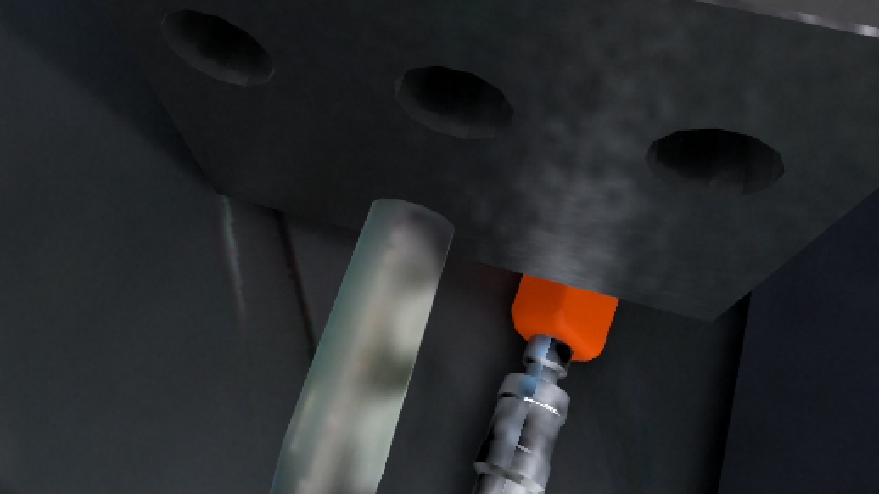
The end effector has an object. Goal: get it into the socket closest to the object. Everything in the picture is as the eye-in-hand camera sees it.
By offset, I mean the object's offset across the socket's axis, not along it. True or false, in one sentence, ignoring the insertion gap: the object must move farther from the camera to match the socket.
True, it must move farther from the camera.
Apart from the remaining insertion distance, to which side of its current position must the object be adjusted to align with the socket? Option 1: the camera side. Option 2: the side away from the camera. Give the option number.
2
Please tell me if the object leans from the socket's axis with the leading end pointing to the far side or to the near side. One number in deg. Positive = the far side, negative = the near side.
-5
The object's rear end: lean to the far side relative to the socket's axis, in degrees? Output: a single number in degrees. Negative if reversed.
5
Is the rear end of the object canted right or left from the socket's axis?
left
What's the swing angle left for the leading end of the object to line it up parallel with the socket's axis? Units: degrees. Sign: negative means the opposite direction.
2
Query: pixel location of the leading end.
[413, 216]
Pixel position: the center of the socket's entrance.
[453, 104]
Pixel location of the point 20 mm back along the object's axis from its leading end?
[360, 369]
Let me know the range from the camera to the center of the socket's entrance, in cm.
10.6 cm
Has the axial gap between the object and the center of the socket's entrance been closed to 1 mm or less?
no
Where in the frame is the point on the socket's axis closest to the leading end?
[415, 227]
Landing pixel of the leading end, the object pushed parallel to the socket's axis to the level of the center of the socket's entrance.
[453, 90]
